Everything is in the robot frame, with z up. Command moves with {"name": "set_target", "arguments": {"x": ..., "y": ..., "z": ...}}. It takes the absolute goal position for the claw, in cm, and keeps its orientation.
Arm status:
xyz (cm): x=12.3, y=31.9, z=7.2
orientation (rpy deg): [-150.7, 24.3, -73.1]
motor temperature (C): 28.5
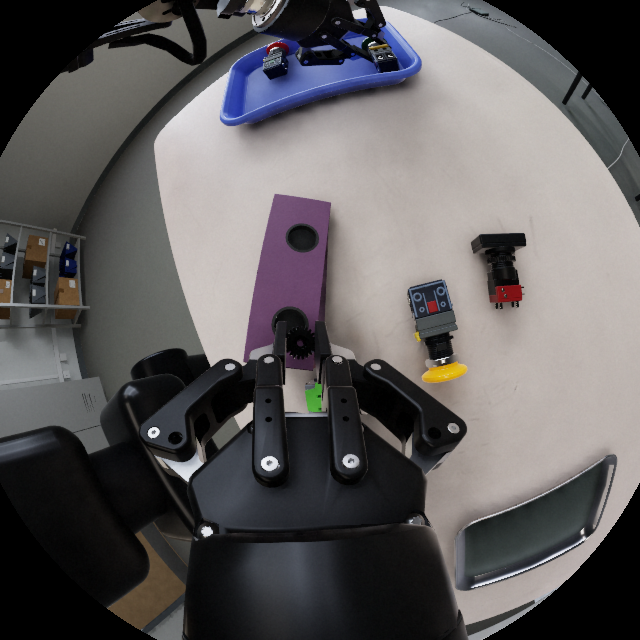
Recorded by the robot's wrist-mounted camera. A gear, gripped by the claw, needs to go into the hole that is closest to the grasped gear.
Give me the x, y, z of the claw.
x=12.3, y=31.9, z=7.2
